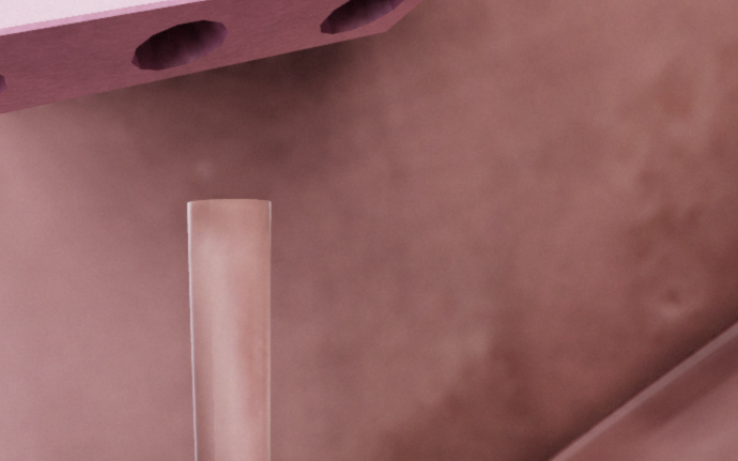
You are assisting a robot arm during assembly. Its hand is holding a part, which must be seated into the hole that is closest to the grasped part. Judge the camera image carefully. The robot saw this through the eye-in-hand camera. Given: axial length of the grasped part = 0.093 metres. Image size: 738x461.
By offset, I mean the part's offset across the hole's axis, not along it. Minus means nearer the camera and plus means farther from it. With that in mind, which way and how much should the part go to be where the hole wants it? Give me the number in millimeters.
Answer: -3.3 mm
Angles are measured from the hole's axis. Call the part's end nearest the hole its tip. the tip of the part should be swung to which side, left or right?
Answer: left
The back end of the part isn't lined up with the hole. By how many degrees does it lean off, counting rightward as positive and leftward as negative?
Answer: -17.4°
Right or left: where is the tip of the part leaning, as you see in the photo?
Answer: right
